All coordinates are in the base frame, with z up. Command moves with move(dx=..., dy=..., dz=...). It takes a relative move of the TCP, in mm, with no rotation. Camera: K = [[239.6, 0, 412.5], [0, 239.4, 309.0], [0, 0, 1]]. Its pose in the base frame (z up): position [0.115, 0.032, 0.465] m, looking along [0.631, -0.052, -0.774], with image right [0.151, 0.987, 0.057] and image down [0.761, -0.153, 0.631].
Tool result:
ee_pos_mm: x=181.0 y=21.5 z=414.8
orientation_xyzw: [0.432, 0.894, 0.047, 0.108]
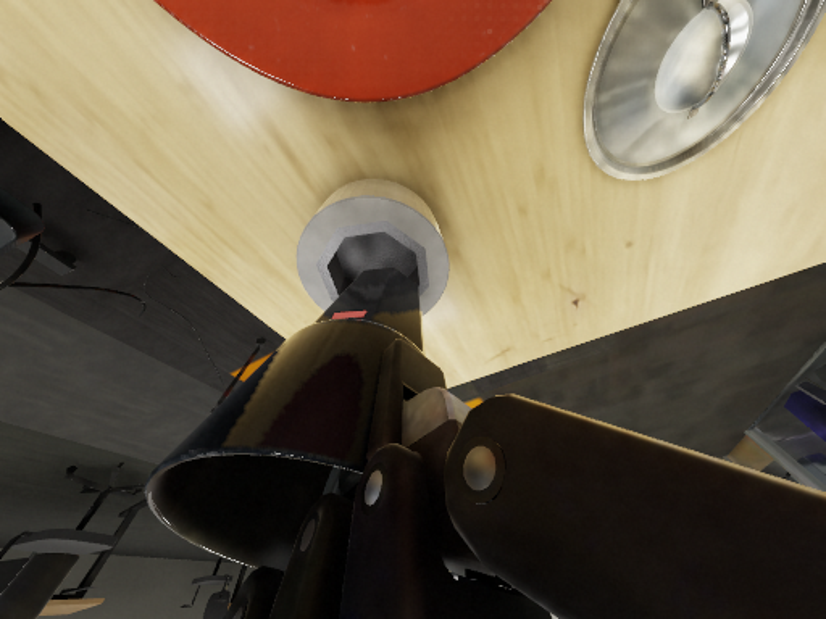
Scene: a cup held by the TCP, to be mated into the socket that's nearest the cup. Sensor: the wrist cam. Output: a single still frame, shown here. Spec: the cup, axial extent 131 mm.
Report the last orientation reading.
[0.432, 0.894, 0.047, 0.108]
